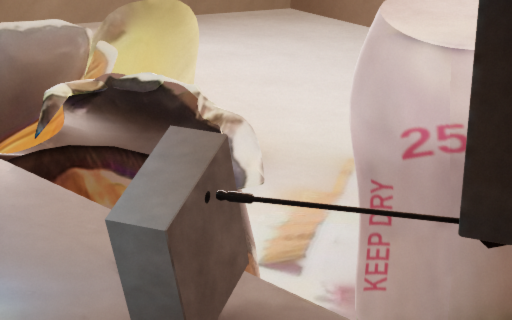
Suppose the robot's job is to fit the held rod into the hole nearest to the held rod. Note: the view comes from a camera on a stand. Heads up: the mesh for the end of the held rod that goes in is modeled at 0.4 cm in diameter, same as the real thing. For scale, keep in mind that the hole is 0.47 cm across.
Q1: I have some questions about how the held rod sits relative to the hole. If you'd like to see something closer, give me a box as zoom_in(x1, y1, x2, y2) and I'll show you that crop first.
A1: zoom_in(150, 120, 280, 250)
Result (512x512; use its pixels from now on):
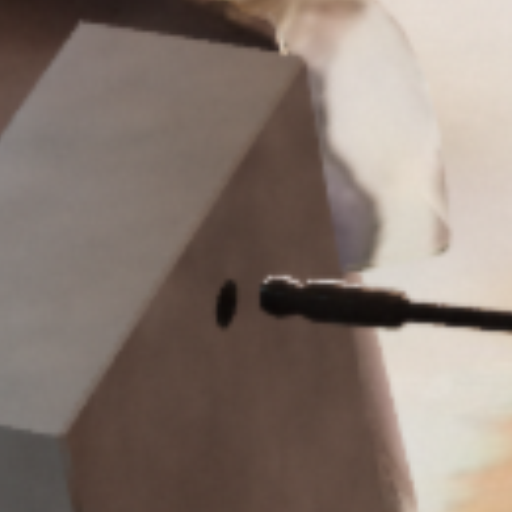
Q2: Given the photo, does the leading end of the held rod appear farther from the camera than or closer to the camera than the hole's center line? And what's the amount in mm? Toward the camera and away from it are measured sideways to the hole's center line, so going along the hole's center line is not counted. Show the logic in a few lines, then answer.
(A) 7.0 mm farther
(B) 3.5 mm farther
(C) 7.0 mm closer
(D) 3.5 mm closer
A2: Leading end at (261, 295), hole at (226, 304)
Gap along the axis ≈ 6.2 mm
Pushed straight in, it lands at (199, 284)
Its miss has a component of 30.4 px closer to the camera
Scale that way ≈ 4.32 px/mm
Offset = 30.4 / 4.32 = 7.0 mm
So: C
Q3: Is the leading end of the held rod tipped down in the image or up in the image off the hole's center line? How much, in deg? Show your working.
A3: Leading end at (261, 295)
10 mm back along its center line: (364, 306)
If it were straight, that would be at (363, 313)
The difference has a component of 6.7 px up in the image
At about 11.17 px/mm, that's 6.7 / 11.17 = 0.6 mm
Its tail end leans asin(0.6 / 10) = 3° that way, so its leading end points down in the image
So: down, 3 degrees
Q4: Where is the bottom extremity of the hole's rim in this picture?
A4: (222, 329)
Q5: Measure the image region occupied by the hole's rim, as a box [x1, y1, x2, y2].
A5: [216, 279, 237, 329]
